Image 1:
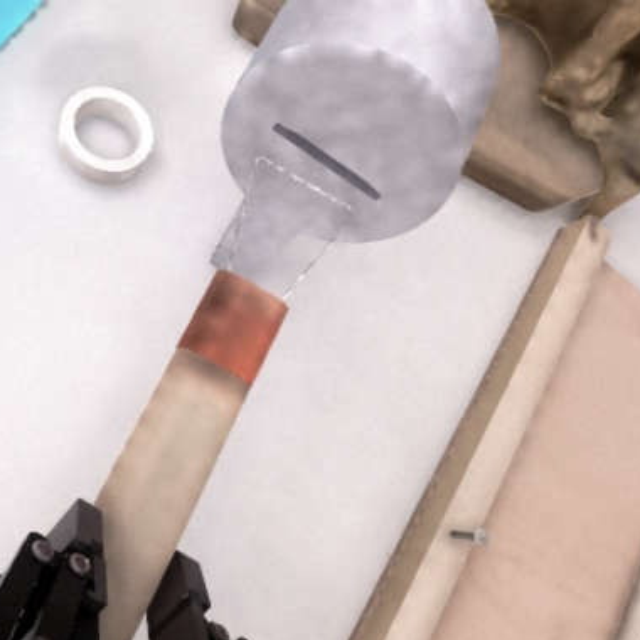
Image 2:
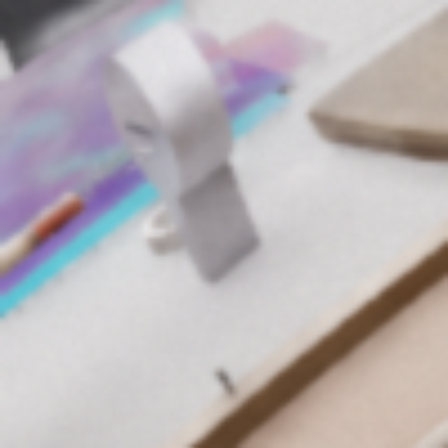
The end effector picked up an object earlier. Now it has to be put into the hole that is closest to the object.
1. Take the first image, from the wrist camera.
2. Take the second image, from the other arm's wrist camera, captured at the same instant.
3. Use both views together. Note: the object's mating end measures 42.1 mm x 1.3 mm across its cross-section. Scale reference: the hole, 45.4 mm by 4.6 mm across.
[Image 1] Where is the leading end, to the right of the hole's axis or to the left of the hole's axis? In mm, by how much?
3.3 mm left
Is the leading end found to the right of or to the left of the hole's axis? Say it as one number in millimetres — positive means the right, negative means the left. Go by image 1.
-3.3
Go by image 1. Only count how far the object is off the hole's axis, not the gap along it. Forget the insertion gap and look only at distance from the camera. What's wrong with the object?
Too far from the camera.
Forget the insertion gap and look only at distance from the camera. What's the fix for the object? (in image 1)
Move it toward the camera.
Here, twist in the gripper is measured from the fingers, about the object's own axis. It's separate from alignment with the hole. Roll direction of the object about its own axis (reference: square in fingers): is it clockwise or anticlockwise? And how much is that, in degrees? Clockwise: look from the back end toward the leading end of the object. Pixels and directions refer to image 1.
17 deg anticlockwise
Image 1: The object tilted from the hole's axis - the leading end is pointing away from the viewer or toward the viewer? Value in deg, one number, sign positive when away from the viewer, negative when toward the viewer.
-1
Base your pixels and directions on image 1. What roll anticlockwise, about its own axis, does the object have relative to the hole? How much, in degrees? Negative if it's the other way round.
6
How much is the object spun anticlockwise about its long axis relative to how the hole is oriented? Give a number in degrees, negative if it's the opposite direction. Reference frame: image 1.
6
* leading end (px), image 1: (307, 182)
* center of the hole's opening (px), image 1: (328, 161)
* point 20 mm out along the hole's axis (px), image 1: (307, 205)
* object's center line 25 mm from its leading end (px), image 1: (280, 236)
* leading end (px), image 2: (142, 149)
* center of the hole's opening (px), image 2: (139, 130)
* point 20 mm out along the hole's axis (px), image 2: (112, 150)
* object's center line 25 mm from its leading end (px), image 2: (109, 176)
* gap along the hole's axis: 2.7 mm
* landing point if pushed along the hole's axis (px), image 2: (146, 147)
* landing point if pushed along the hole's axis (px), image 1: (310, 177)
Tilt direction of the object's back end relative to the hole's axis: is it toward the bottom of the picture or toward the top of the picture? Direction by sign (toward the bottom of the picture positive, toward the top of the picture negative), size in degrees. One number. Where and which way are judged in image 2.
1
